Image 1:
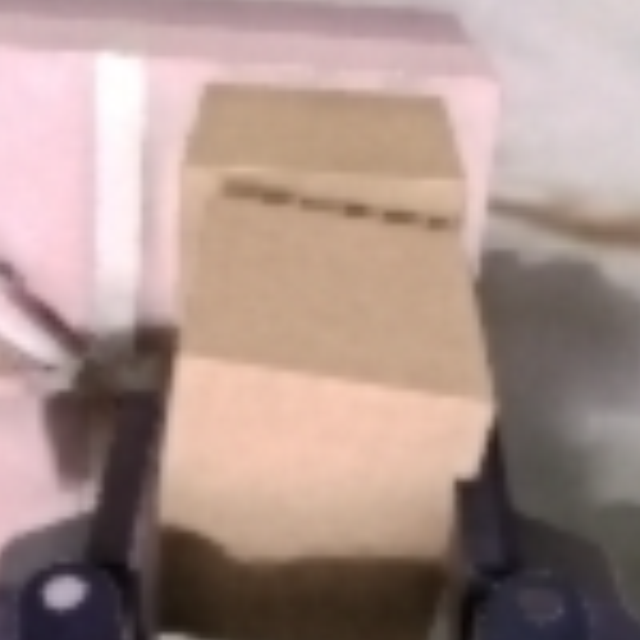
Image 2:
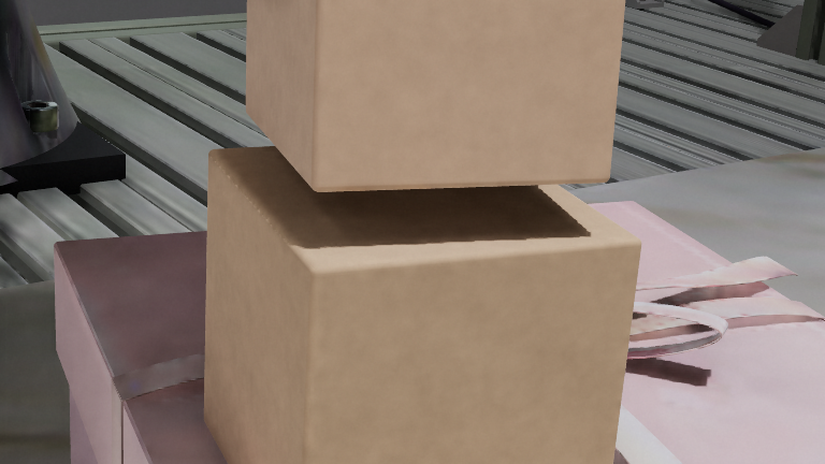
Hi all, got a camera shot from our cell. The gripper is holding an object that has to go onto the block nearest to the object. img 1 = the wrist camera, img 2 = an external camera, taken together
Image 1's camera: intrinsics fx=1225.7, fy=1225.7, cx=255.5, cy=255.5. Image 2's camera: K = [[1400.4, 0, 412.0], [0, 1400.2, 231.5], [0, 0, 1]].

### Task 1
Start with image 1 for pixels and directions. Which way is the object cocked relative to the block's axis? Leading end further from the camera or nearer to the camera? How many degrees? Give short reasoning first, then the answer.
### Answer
Leading end at (312, 336)
30 mm back along its center line: (308, 444)
If it were straight, that would be at (310, 433)
The difference has a component of 10.7 px further from the camera
At about 5.67 px/mm, that's 10.7 / 5.67 = 1.9 mm
Its tail end leans asin(1.9 / 30) = 4° that way, so its leading end points nearer to the camera
Answer: 4° nearer

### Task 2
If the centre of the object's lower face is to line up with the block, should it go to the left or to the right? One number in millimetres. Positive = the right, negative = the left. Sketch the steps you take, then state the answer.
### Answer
Leading end at (312, 336), block at (313, 314)
Gap along the axis ≈ 6.5 mm
Pushed straight on, it lands at (312, 318)
Its miss has a component of 0.9 px to the left
Scale that way ≈ 5.71 px/mm
Offset = 0.9 / 5.71 = 0.2 mm
Answer: +0.2

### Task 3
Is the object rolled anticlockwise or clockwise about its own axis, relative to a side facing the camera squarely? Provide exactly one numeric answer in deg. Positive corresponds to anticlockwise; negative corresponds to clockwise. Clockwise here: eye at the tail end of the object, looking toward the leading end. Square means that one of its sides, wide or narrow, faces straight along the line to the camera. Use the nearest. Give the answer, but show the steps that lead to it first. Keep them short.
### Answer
Across its leading end, its midline runs from (191, 317) to (432, 355)
Square to the camera, that would run from (191, 332) to (434, 341)
So it's rolled about 8° clockwise
Answer: -8

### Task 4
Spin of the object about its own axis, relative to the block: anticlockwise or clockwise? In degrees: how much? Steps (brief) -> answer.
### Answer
Across its leading end, its midline runs from (191, 317) to (432, 355)
Matched to the block, that would run from (191, 328) to (434, 345)
So it's rolled about 6° clockwise
Answer: 6° clockwise

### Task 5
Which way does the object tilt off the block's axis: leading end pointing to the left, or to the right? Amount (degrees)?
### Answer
0°

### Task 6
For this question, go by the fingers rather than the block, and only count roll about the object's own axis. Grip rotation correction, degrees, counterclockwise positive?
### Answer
+10°

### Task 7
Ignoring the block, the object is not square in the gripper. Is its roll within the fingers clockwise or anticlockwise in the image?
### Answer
Clockwise
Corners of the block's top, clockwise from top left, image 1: (177, 164), (472, 183), (436, 451), (171, 432)
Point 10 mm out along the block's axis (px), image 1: (313, 342)
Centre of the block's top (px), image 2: (412, 190)
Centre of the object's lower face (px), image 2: (413, 146)
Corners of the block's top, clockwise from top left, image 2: (205, 147), (485, 133), (647, 239), (311, 268)
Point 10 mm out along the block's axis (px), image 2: (416, 125)
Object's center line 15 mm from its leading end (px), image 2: (418, 45)
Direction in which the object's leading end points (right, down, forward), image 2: [-0.05, 0.96, 0.28]
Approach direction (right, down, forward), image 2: [-0.07, 0.94, 0.34]
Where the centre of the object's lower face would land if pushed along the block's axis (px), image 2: (410, 188)

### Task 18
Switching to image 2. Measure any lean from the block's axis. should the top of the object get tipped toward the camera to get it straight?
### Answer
yes
